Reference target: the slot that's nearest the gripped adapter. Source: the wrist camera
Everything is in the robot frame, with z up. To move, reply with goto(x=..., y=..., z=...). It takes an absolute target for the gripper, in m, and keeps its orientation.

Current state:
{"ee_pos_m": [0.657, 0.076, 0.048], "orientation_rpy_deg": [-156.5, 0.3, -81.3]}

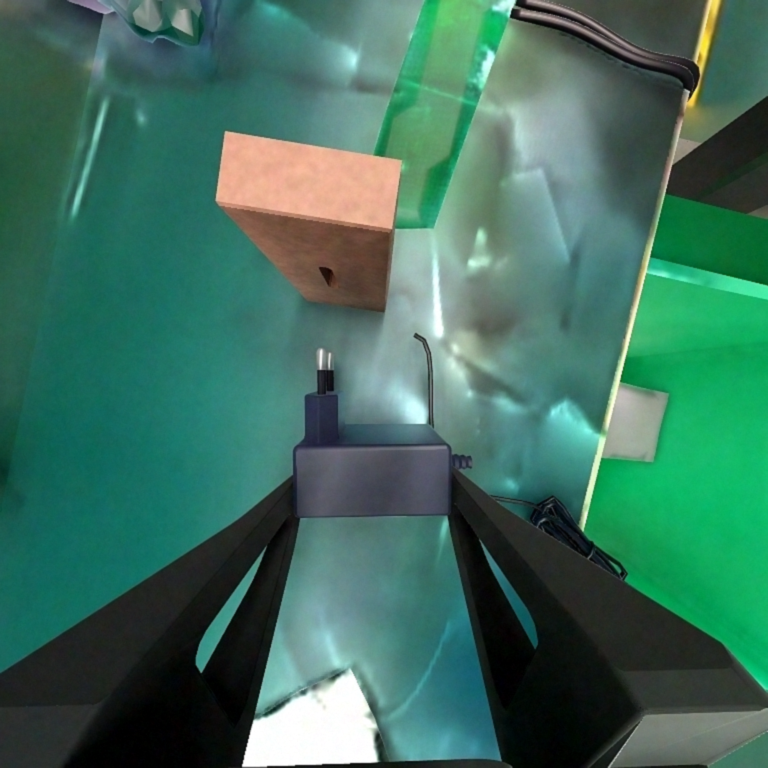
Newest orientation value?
[-156.5, 0.3, -81.3]
